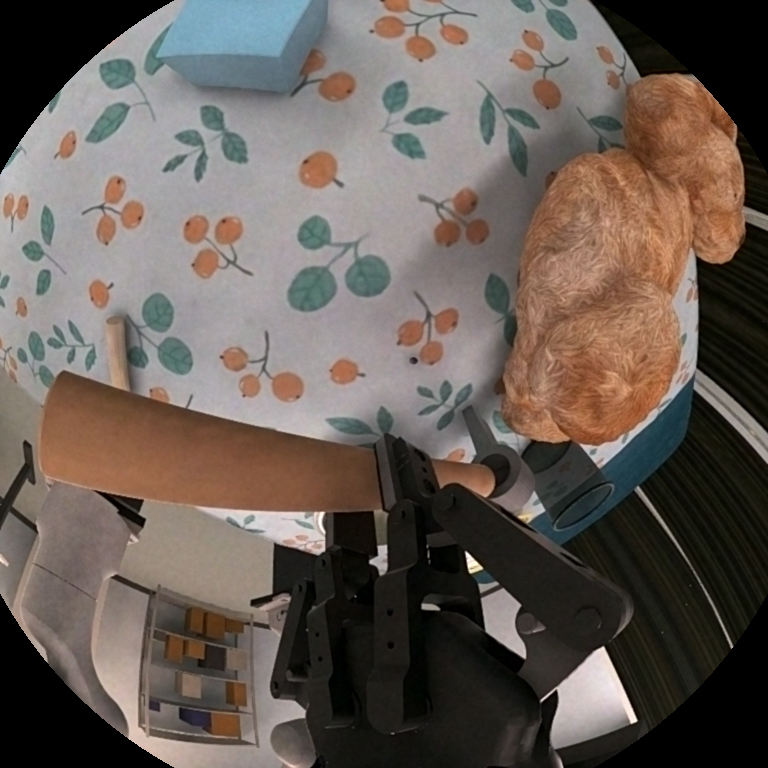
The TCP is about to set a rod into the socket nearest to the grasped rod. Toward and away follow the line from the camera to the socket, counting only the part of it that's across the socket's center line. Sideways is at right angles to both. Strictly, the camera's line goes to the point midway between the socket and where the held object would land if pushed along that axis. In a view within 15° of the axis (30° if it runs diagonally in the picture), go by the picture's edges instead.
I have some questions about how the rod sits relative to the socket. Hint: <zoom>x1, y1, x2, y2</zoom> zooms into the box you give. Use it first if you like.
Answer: <zoom>410, 420, 570, 580</zoom>
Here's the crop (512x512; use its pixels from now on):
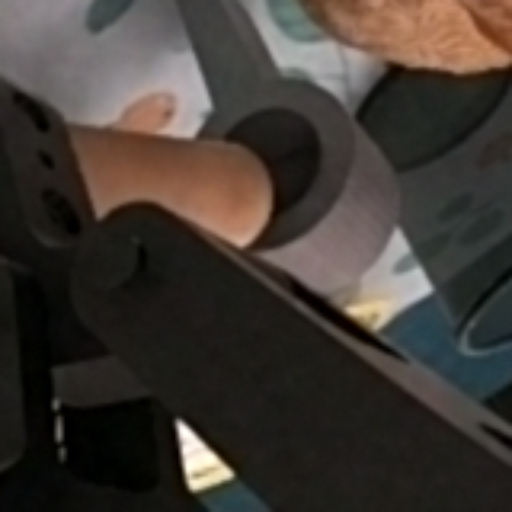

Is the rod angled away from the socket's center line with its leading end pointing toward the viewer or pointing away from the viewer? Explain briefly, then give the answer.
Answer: Leading end at (221, 197)
50 mm back along its center line: (128, 198)
If it were straight, that would be at (118, 116)
The difference has a component of 52.6 px toward the viewer
At about 3.77 px/mm, that's 52.6 / 3.77 = 14.0 mm
Its back end leans asin(14.0 / 50) = 16° that way, so its leading end points away from the viewer
So: Away

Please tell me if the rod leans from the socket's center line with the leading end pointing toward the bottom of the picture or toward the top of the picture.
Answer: Up
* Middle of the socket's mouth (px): (264, 162)
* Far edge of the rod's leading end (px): (180, 166)
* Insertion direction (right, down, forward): [0.65, 0.56, 0.51]
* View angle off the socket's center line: 33°
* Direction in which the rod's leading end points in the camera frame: [0.64, 0.27, 0.72]
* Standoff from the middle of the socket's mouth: 10.6 mm
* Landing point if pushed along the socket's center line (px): (238, 211)
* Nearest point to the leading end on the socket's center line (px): (248, 147)
